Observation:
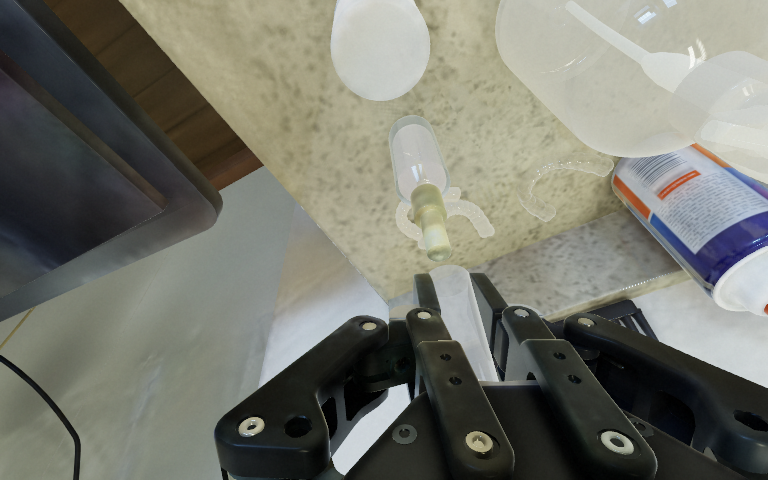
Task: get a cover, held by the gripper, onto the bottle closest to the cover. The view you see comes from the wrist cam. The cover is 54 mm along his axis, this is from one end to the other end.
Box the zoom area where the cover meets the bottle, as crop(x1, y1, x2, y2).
crop(400, 240, 550, 390)
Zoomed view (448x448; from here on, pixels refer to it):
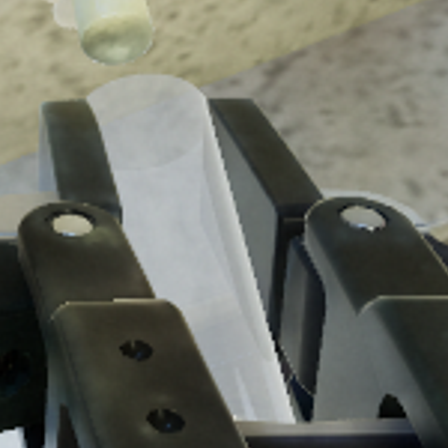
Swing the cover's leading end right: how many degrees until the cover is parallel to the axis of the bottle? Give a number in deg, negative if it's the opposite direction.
-1
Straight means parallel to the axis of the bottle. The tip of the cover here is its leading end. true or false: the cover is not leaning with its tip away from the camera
false
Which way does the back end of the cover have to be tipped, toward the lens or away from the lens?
Away from the lens
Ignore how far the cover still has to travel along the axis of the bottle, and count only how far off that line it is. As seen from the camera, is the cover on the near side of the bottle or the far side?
far
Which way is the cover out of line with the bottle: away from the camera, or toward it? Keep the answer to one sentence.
It is out of line away from the camera.
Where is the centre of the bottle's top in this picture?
x=117, y=42
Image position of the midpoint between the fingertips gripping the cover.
x=142, y=159
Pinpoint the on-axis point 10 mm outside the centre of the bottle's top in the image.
x=128, y=86
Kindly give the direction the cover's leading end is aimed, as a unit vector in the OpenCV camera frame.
[-0.02, -0.63, 0.78]
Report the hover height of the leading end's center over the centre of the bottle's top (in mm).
15.9 mm
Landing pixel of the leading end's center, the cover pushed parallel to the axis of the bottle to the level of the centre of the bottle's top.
x=123, y=51
